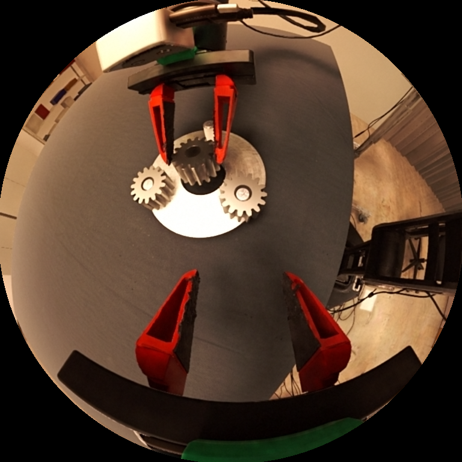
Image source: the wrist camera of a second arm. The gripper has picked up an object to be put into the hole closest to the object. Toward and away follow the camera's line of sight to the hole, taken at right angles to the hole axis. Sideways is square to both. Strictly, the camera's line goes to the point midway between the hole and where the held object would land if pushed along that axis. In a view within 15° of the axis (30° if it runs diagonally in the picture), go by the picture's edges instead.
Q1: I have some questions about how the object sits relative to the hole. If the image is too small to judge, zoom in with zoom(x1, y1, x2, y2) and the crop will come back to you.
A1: zoom(160, 130, 260, 230)
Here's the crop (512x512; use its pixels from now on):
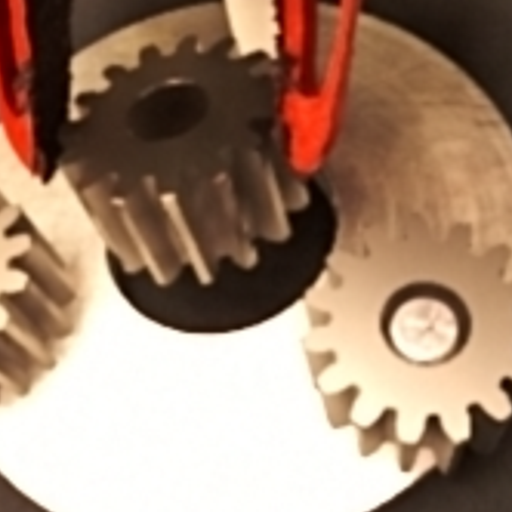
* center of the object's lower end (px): (203, 198)
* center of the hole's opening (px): (218, 227)
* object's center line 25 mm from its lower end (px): (168, 111)
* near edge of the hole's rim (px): (258, 327)
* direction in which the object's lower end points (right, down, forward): [0.09, 0.30, 0.95]
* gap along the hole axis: 14.2 mm
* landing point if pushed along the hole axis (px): (216, 231)

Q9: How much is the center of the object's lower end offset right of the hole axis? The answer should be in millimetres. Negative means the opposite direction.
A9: -0.7

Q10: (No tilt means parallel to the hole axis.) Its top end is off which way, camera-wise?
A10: Away from the camera.
